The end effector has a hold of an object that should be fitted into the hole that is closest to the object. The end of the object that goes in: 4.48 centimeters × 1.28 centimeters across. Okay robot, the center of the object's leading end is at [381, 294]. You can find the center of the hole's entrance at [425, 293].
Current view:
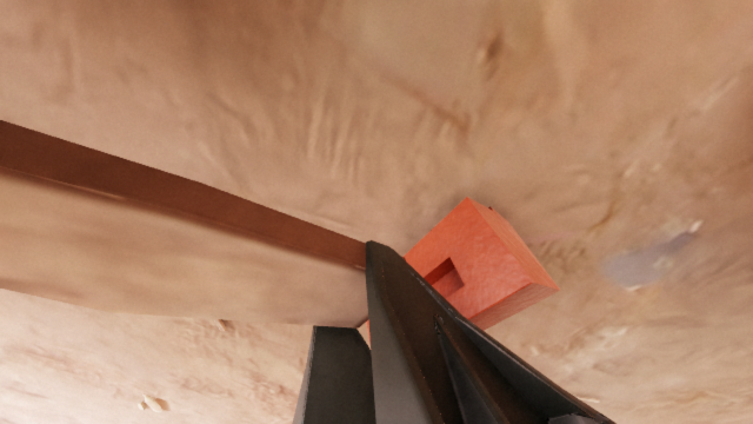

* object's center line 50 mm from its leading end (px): [272, 273]
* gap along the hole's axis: 34 mm
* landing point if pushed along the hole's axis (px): [430, 300]
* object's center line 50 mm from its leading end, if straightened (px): [272, 281]
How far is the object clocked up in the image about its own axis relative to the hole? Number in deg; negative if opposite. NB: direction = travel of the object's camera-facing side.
1
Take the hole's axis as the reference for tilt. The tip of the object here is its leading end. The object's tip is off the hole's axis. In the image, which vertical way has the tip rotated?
Down
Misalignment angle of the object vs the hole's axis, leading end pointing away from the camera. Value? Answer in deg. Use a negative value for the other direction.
-3
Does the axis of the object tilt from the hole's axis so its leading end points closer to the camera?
yes
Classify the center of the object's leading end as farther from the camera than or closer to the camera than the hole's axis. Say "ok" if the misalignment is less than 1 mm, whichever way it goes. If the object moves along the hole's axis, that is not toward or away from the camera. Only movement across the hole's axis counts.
closer
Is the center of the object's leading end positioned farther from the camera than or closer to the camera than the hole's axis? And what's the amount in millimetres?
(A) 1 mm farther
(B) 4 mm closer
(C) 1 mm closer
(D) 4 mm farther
B
